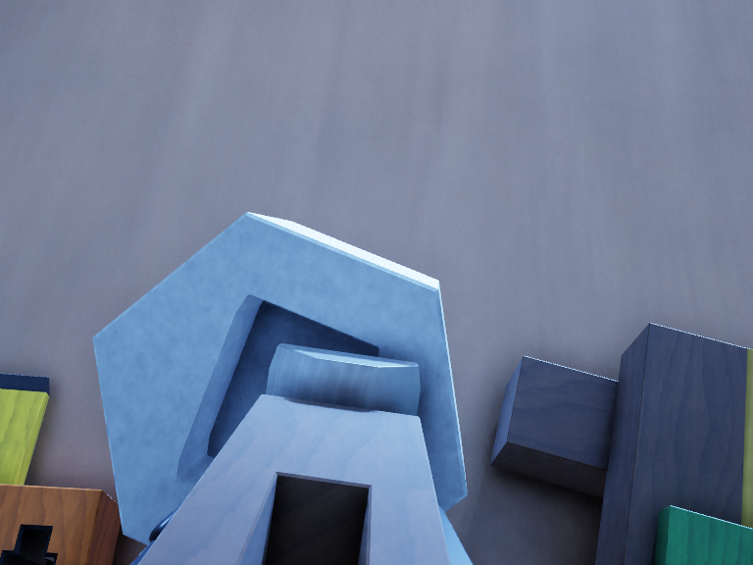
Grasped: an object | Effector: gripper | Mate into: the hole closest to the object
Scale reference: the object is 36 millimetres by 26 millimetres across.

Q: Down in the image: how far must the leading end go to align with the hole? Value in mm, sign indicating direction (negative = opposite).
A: -5.7

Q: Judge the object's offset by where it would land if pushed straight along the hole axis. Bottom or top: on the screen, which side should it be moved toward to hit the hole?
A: top

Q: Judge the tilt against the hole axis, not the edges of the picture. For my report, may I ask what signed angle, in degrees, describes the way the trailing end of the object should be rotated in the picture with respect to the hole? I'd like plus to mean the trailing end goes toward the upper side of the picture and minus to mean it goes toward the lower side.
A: +2°

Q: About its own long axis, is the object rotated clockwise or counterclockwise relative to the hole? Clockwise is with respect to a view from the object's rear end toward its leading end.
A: Counterclockwise

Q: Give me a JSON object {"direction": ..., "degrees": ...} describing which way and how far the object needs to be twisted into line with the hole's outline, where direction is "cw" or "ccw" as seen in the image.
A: {"direction": "cw", "degrees": 14}
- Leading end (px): [334, 451]
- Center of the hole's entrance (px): [275, 415]
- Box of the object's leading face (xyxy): [248, 341, 422, 560]
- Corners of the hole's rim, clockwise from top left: [243, 291], [384, 349], [307, 538], [171, 479]
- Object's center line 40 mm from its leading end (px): [315, 548]
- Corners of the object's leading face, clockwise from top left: [275, 341], [422, 362], [393, 560], [248, 539]
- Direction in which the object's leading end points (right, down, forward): [0.00, -0.07, 1.00]
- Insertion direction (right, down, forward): [0.08, -0.04, 1.00]
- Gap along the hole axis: 2.3 mm
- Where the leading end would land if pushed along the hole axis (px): [336, 448]
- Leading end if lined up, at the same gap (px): [273, 418]
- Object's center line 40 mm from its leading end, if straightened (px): [289, 538]
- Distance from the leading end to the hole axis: 12.5 mm
